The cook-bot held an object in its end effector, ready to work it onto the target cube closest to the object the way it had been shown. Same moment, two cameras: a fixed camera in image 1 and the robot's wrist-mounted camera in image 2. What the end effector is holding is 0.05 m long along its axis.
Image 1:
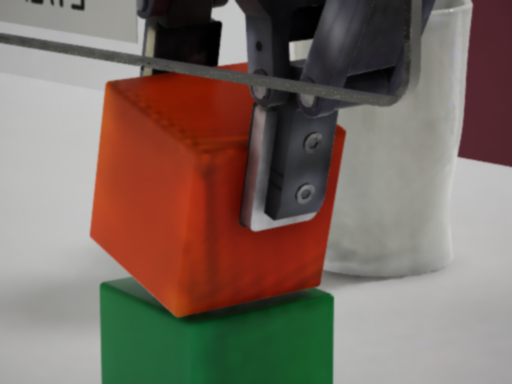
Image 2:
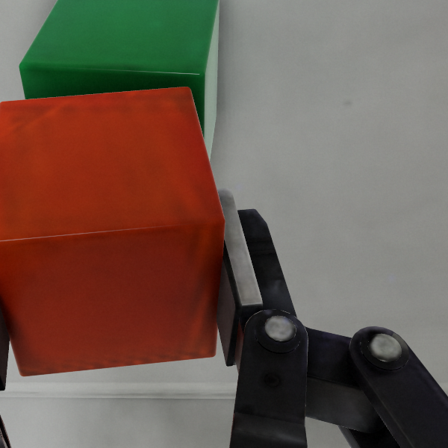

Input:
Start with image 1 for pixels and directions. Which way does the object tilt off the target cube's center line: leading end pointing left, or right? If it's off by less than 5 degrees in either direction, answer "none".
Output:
left

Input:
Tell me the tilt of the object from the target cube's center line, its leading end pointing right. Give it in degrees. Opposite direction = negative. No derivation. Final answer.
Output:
-7

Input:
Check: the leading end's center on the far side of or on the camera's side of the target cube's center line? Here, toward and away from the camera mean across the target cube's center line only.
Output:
far side

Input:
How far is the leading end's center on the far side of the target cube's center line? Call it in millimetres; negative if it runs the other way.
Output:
1

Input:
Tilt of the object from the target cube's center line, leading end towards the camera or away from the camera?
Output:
away

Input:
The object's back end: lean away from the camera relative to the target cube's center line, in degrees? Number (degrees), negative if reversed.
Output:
-13

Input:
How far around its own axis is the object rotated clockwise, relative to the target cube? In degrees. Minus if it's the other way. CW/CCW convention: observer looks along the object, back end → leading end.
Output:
1

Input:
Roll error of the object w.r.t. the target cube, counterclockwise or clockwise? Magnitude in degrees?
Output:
clockwise, 1 degree
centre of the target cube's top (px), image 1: [215, 287]
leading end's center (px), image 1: [203, 262]
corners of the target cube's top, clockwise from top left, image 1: [96, 281], [235, 255], [337, 293], [193, 324]
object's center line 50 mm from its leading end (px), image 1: [225, 104]
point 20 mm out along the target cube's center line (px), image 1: [215, 220]
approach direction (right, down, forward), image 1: [0.00, 0.97, 0.24]
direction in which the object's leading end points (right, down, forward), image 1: [-0.13, 0.89, 0.44]
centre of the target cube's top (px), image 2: [115, 143]
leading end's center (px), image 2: [102, 164]
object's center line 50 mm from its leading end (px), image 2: [112, 308]
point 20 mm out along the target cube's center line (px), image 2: [100, 189]
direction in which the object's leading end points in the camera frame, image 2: [-0.10, -0.66, 0.75]
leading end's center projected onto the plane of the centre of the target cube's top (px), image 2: [107, 148]
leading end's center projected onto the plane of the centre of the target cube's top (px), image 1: [204, 286]
